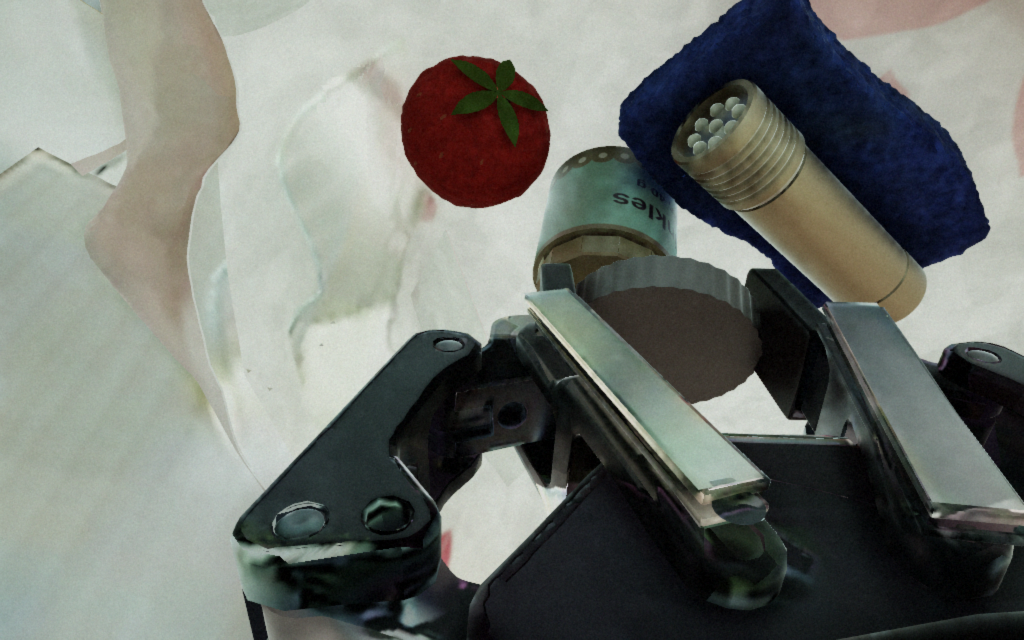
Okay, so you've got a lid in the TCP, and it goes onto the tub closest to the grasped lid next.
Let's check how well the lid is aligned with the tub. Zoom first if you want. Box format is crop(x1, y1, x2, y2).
crop(400, 0, 920, 520)
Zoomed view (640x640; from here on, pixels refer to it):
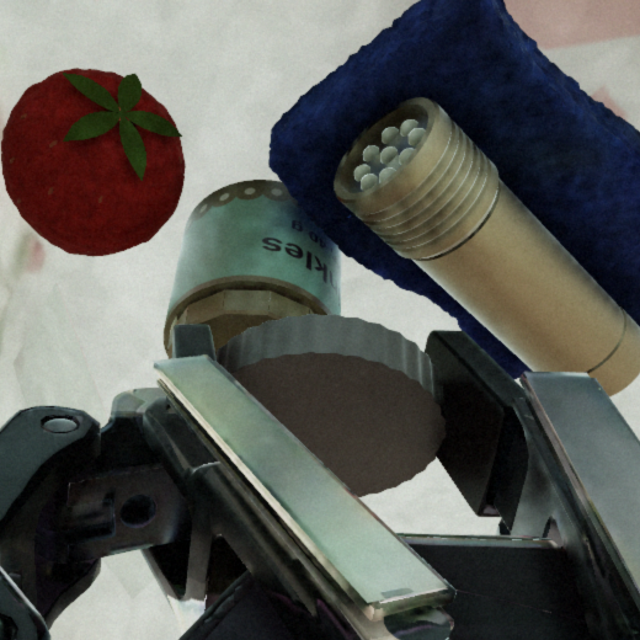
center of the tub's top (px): (247, 368)
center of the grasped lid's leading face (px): (317, 396)
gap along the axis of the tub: 29.8 mm
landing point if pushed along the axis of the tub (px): (321, 297)

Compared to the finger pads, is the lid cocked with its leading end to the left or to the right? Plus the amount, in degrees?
right, 9°

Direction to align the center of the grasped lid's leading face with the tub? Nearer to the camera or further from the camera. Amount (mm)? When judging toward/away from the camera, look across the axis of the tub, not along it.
further, 26.6 mm

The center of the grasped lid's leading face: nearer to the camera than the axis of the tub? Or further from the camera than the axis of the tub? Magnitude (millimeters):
nearer, 26.6 mm
